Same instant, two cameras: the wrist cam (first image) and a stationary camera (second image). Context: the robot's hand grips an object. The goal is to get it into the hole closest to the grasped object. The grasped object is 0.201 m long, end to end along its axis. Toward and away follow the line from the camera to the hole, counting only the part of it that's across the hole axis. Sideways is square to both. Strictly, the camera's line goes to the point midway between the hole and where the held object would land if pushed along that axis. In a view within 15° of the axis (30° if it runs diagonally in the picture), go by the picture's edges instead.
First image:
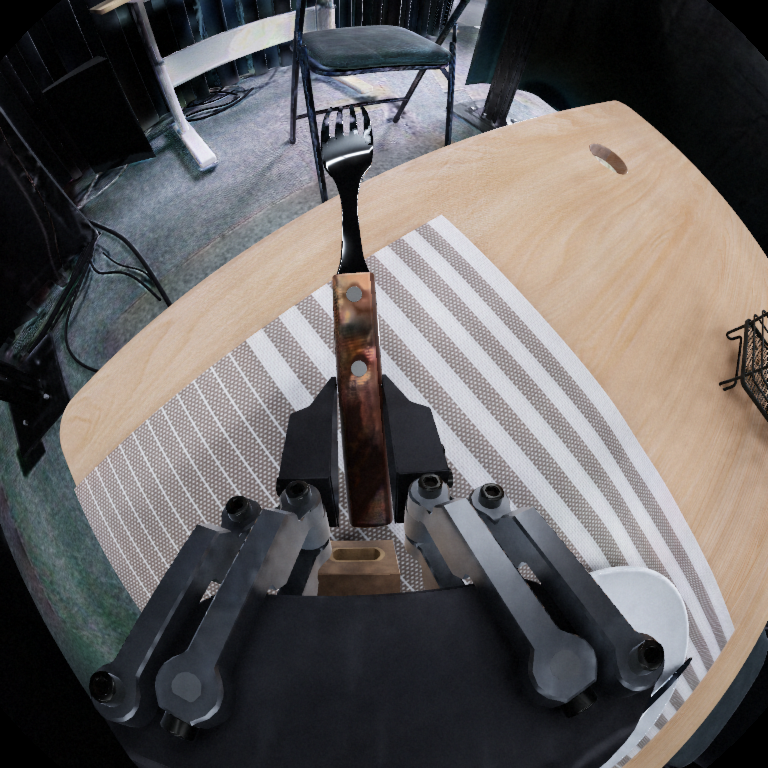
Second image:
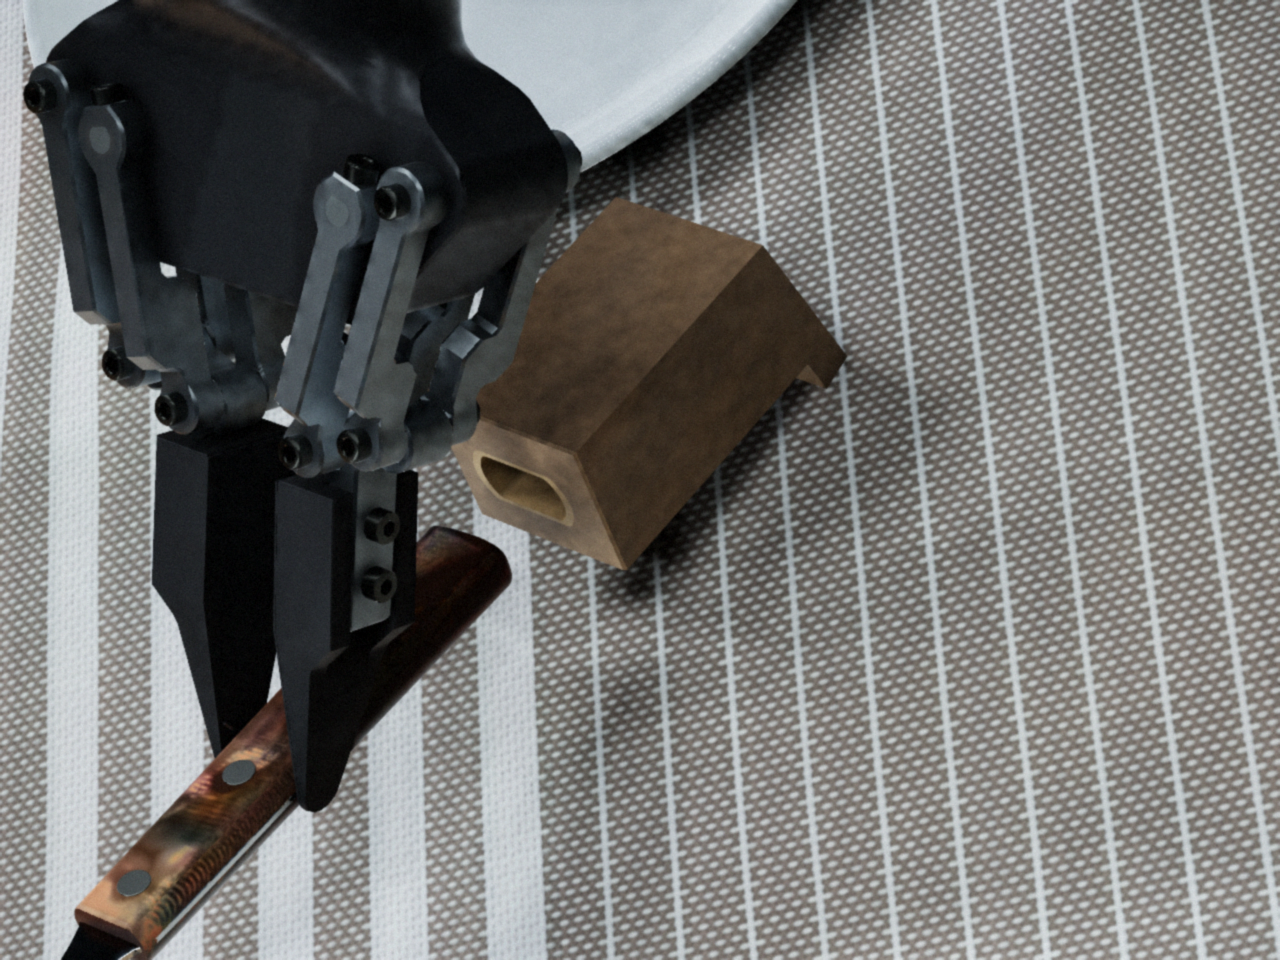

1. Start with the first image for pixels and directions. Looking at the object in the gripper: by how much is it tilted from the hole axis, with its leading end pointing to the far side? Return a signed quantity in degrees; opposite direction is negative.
5
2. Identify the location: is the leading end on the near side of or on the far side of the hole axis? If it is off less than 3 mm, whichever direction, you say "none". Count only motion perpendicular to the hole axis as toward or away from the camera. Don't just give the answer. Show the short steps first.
The first image: leading end at (371, 525), hole at (356, 554)
The second image: leading end at (478, 547), hole at (523, 488)
Let g be the gap along the axis, d the offset away from the first image's camera, and s the offset to the right in the first image
s ≈ 6.4 mm
In the first image it looks 12.1 mm out along the axis: 0.89 g + 0.45 d - 0.01 s = 12.1
In the second image it looks 1.1 mm across the axis (right is positive): 0.69 d - 0.73 s = 1.1
Solving: g = 9.4 mm, d = 8.4 mm
Final answer: far side
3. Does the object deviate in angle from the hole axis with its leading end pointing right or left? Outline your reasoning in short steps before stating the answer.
Leading end at (371, 525)
50 mm back along its center line: (361, 404)
If it were straight, that would be at (369, 403)
The difference has a component of 7.3 px left
At about 2.62 px/mm, that's 7.3 / 2.62 = 2.8 mm
Its tail end leans asin(2.8 / 50) = 3° that way, so its leading end points right
Final answer: right
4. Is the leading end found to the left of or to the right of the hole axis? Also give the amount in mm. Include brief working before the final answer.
Leading end at (371, 525), hole at (356, 554)
Gap along the axis ≈ 9.3 mm
Pushed straight in, it lands at (371, 545)
Its miss has a component of 15.8 px right
Scale that way ≈ 2.48 px/mm
Offset = 15.8 / 2.48 = 6.4 mm
Final answer: right, 6.4 mm
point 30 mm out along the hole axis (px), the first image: (353, 482)
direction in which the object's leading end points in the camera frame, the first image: [0.06, 1.00, 0.07]
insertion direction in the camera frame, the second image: [0.60, -0.68, 0.42]
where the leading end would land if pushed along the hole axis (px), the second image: (511, 510)
